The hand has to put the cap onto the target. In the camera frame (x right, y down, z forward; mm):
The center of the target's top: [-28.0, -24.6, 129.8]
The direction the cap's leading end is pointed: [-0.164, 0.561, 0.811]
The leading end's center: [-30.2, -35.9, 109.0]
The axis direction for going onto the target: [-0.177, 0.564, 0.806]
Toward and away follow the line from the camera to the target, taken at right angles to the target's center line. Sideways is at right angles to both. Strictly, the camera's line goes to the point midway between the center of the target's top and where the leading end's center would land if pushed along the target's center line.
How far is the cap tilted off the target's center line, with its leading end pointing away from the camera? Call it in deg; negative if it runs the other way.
0
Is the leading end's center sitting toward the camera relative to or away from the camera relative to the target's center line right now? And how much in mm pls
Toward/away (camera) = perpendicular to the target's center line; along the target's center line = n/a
Toward, 1.7 mm
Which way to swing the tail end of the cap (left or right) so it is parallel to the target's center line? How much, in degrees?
Right, 1°
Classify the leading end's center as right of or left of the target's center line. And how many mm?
Left, 6.7 mm
